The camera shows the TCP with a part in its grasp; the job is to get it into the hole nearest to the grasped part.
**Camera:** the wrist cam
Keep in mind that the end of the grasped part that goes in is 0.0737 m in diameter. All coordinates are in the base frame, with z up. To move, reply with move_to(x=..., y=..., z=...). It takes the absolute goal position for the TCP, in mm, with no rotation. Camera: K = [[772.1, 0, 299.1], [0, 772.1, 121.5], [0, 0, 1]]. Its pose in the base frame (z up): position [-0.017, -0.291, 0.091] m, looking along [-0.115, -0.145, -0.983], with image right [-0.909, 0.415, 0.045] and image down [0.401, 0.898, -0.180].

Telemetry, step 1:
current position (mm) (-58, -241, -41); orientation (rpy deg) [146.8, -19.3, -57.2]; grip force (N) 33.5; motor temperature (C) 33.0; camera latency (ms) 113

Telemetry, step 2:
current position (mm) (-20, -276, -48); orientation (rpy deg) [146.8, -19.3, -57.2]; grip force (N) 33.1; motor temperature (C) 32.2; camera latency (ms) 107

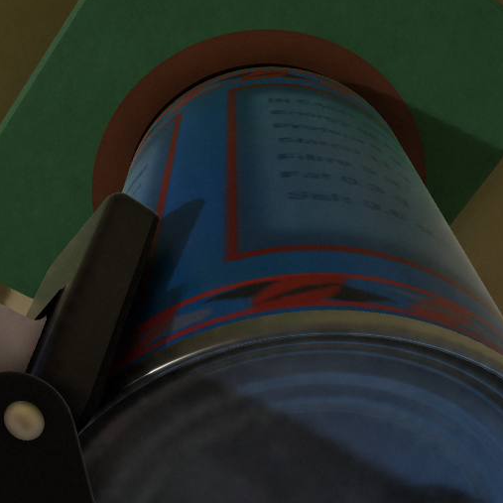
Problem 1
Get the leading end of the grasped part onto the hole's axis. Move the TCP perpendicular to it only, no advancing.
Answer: move_to(x=-19, y=-274, z=-49)

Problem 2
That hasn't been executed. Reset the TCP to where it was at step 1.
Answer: move_to(x=-58, y=-241, z=-41)

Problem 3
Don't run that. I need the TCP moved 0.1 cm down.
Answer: move_to(x=-20, y=-276, z=-49)
